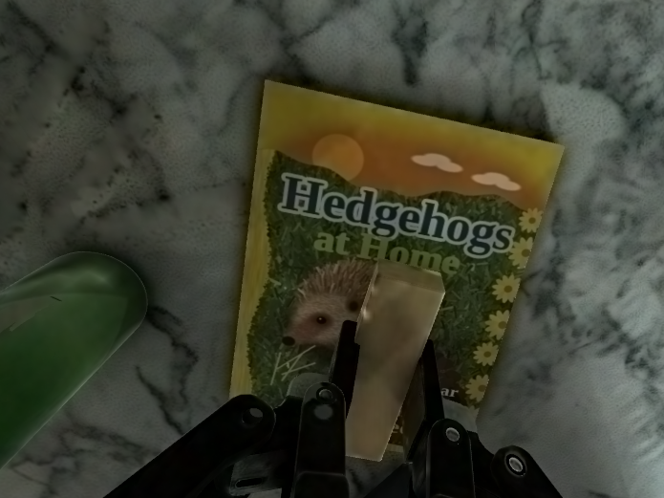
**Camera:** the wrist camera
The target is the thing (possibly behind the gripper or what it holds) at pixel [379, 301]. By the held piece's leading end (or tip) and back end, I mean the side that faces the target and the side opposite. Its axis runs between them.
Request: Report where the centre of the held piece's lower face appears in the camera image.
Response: (380, 347)
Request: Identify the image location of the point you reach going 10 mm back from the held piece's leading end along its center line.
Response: (379, 364)
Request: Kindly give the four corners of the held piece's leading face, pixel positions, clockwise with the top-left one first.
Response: (379, 255), (441, 272), (381, 430), (323, 418)
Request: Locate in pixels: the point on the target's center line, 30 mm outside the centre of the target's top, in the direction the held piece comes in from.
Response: (375, 343)
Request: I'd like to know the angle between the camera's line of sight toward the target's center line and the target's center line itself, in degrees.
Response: 34
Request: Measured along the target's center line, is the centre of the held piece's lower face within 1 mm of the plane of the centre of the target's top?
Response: no
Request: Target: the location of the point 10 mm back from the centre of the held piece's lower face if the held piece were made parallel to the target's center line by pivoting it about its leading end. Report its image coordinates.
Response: (378, 366)
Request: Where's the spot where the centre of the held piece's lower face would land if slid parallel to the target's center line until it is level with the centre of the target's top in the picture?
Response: (384, 296)
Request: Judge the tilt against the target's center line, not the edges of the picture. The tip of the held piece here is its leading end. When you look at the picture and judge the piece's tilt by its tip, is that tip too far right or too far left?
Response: The tip is too far left.
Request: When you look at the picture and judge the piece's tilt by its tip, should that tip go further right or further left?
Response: The tip should go further right.
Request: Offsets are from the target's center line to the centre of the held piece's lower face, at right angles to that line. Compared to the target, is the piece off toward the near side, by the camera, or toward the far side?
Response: Toward the near side, 3 mm.
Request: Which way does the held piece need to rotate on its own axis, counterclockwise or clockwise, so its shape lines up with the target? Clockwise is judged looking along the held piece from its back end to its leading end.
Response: counterclockwise
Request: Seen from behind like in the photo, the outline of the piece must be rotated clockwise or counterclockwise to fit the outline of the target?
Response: counterclockwise
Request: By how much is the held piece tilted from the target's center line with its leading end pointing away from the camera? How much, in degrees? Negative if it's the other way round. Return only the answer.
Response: 4
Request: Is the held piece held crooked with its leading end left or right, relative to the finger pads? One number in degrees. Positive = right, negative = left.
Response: 0
